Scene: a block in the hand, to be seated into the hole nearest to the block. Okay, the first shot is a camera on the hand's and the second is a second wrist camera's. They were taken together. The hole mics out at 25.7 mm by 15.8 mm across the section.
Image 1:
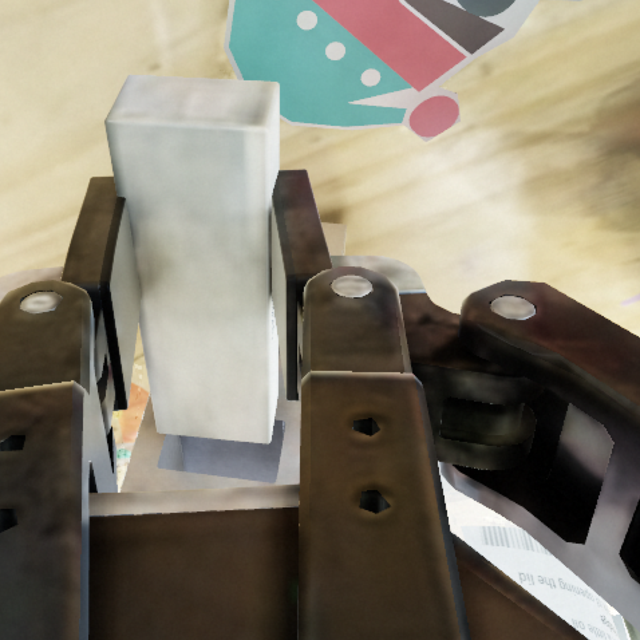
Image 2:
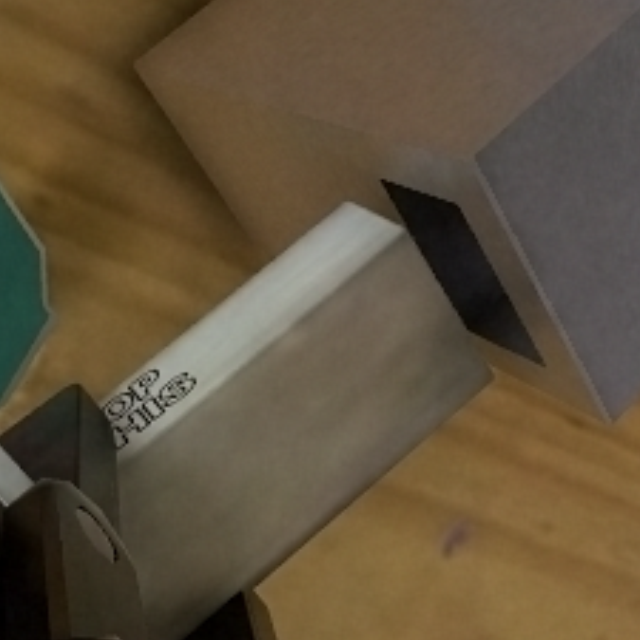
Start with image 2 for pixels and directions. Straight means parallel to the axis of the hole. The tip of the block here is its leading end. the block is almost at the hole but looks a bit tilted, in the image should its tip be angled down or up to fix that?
its tip should be angled up.
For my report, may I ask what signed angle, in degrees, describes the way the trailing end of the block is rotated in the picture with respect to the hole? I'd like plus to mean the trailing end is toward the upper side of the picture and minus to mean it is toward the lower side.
+2.4°
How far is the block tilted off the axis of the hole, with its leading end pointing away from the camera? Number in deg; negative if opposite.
-3.7
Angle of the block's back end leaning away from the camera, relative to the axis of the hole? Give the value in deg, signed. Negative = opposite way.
+3.7
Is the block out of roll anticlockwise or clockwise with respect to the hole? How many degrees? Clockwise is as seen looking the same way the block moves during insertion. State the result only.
1.6 degrees anticlockwise
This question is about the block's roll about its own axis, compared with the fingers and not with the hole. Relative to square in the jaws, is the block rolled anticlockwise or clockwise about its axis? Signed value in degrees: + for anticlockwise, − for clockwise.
-11.1
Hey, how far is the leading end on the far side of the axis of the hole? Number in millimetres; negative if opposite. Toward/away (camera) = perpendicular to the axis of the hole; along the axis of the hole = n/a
+5.8
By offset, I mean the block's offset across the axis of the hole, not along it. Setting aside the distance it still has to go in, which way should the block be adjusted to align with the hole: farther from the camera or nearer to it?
Nearer
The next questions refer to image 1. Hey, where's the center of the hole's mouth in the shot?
x=222, y=444
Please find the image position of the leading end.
x=218, y=412
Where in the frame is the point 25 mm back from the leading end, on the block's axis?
x=212, y=332
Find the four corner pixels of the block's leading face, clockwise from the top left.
x=170, y=382, x=278, y=392, x=270, y=445, x=156, y=434
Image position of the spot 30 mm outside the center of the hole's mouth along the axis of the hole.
x=213, y=357
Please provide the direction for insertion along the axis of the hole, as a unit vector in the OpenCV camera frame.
[0.02, 0.65, 0.76]
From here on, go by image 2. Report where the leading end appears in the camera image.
x=423, y=288
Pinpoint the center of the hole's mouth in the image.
x=463, y=273
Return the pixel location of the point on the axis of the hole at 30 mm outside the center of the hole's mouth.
x=275, y=446
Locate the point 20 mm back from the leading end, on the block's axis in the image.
x=297, y=393
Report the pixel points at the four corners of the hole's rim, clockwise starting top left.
x=378, y=177, x=457, y=204, x=548, y=369, x=467, y=330
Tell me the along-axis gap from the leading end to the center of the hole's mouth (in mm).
3.1
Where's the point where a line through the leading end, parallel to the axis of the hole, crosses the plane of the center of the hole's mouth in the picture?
x=440, y=272
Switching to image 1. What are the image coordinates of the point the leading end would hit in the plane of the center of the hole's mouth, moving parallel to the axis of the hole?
x=219, y=420
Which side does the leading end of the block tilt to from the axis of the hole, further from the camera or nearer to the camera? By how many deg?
4.3 degrees nearer
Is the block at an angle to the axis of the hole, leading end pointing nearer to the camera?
Yes
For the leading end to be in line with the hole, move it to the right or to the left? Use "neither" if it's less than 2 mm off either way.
neither
